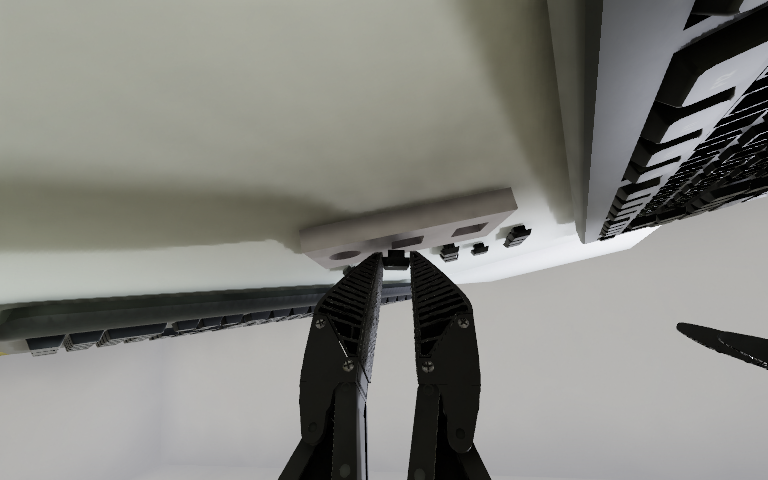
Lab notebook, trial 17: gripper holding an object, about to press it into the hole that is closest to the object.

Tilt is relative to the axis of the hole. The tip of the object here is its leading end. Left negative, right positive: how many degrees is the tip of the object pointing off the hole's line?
12.5°
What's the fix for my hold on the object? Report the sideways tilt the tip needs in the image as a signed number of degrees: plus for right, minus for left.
-12.5°
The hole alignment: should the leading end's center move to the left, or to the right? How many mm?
Right, 7.9 mm
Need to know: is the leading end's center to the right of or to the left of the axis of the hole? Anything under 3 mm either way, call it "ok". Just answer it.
Left
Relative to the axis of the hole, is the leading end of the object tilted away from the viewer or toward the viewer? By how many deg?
Away, 3.6°
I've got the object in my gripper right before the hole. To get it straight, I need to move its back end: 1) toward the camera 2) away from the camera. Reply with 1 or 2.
2
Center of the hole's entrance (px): (407, 242)
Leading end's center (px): (396, 252)
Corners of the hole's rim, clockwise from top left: (391, 241), (424, 235), (421, 243), (391, 249)
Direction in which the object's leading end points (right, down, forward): [0.02, -0.95, 0.30]
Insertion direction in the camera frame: [-0.20, -0.95, 0.26]
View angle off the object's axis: 74.9°
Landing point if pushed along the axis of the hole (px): (394, 245)
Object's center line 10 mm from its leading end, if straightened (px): (399, 267)
